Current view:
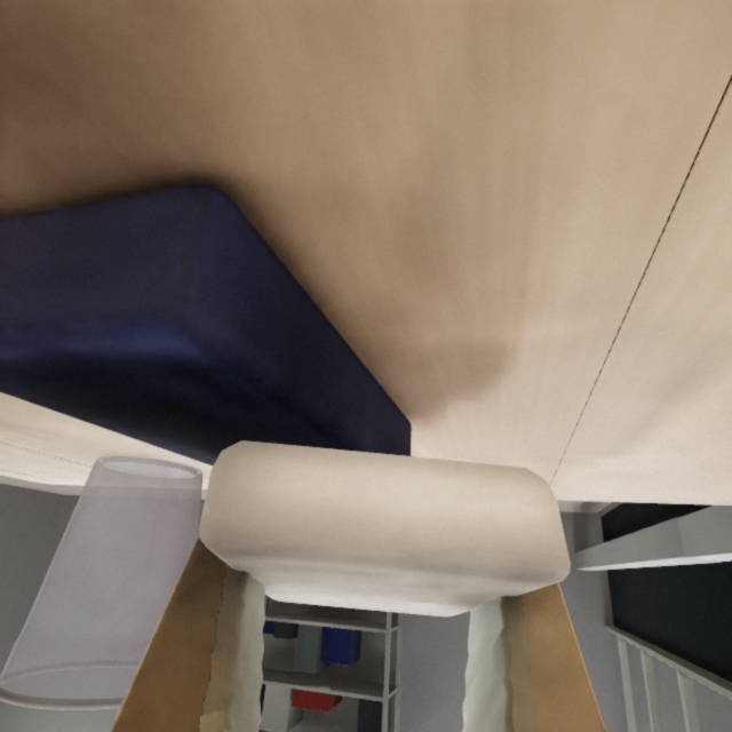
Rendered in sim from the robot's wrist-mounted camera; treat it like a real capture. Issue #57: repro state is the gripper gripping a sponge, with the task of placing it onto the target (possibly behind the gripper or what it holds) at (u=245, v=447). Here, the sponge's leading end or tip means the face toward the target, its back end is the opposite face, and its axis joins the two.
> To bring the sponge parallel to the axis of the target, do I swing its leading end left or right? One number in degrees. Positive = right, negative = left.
-2
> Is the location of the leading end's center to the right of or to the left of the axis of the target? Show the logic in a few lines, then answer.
Leading end at (372, 510), target at (245, 447)
Gap along the axis ≈ 13.4 mm
Pushed straight on, it lands at (374, 459)
Its miss has a component of 130.4 px right
Scale that way ≈ 3.71 px/mm
Offset = 130.4 / 3.71 = 35.1 mm
Final answer: right
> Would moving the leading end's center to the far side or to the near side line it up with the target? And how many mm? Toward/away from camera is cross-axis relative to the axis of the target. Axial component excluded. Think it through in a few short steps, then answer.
Leading end at (372, 510), target at (245, 447)
Gap along the axis ≈ 13.4 mm
Pushed straight on, it lands at (374, 459)
Its miss has a component of 0.4 px to the far side
Scale that way ≈ 0.77 px/mm
Offset = 0.4 / 0.77 = 0.5 mm
Final answer: near side, 0.5 mm
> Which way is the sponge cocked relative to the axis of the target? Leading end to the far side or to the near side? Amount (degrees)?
far side, 8°
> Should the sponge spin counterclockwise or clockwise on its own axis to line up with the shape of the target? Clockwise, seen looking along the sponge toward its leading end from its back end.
counterclockwise
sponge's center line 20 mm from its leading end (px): (366, 593)
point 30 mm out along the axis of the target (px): (225, 569)
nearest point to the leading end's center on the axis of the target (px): (236, 498)
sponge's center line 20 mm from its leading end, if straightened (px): (367, 593)
